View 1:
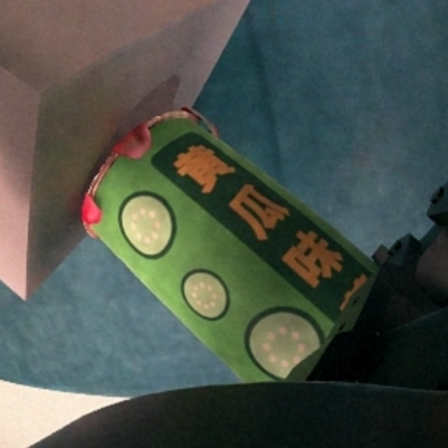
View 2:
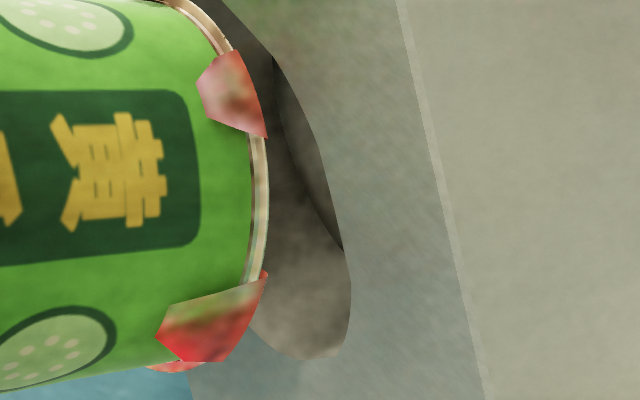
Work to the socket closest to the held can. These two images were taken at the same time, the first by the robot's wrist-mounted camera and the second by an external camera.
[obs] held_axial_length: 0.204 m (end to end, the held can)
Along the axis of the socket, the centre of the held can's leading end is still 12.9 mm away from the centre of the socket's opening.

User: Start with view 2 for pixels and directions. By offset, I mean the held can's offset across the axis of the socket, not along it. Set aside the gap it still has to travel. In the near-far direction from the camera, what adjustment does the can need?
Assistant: Move it nearer the camera.
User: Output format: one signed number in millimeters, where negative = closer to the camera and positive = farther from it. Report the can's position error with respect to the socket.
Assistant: 5.8
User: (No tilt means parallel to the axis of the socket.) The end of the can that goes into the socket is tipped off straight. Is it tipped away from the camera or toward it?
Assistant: away
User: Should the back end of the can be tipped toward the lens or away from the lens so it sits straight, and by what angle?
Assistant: Away from the lens, 16°
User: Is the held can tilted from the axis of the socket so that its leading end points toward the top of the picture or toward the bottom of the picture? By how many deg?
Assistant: Down, 13°
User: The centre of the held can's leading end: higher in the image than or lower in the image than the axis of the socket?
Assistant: Higher
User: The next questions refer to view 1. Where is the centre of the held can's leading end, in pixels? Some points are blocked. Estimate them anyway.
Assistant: [147, 176]
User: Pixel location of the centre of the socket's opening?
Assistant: [131, 145]
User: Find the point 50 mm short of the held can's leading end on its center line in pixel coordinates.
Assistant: [234, 252]
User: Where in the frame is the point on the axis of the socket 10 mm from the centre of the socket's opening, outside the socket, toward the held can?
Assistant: [150, 158]
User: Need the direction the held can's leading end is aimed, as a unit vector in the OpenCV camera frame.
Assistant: [-0.66, -0.61, 0.43]
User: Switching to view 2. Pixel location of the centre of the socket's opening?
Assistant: [240, 182]
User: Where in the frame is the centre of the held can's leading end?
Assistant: [156, 183]
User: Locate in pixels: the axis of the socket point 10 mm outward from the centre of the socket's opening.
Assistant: [190, 200]
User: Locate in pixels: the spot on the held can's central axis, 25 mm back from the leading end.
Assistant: [28, 192]
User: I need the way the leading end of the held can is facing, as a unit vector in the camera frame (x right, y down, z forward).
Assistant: [0.75, -0.07, 0.66]
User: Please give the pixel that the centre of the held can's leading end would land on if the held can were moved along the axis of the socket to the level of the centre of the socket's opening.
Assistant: [219, 160]
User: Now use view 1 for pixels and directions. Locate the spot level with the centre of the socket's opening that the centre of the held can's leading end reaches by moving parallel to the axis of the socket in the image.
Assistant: [123, 159]
